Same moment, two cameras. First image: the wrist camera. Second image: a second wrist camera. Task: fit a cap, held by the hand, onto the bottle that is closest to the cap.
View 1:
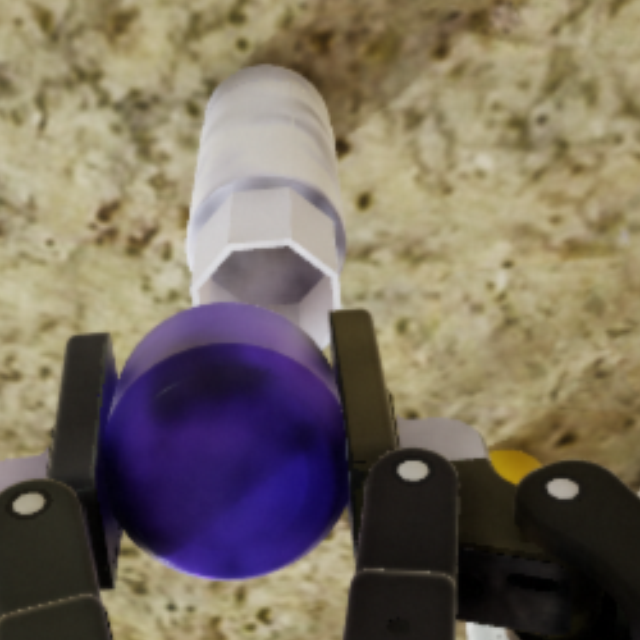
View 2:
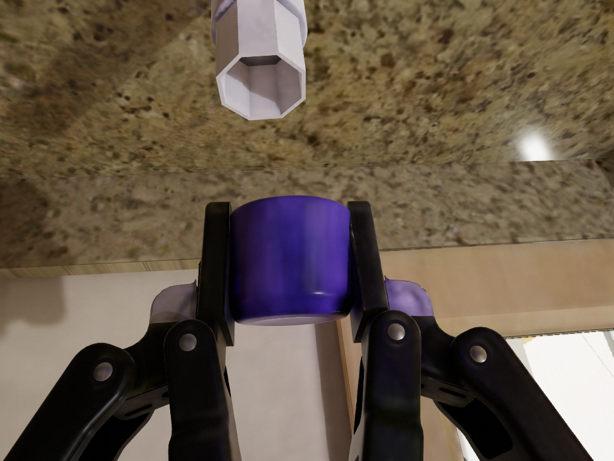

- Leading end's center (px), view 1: (228, 406)
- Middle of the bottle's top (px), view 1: (267, 308)
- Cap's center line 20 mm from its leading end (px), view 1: (225, 449)
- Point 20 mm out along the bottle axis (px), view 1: (266, 357)
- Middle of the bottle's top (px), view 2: (262, 88)
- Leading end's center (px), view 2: (290, 214)
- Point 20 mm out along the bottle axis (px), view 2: (265, 133)
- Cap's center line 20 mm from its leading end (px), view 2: (292, 281)
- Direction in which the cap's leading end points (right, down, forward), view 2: [-0.05, -0.96, 0.28]
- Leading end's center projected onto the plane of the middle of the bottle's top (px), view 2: (279, 101)
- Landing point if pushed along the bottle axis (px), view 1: (236, 281)
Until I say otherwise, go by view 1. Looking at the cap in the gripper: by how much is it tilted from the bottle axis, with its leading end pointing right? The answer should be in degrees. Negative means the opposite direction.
-0.4
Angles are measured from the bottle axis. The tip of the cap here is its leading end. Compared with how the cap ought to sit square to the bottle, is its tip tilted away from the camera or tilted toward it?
Away from the camera
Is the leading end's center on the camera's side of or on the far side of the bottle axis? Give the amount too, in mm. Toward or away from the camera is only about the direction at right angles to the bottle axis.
5.5 mm to the camera's side
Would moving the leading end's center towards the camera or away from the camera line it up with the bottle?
Away
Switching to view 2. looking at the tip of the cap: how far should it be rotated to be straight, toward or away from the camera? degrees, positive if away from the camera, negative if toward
+13.3°
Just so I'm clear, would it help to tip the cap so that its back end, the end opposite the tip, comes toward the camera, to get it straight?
Yes
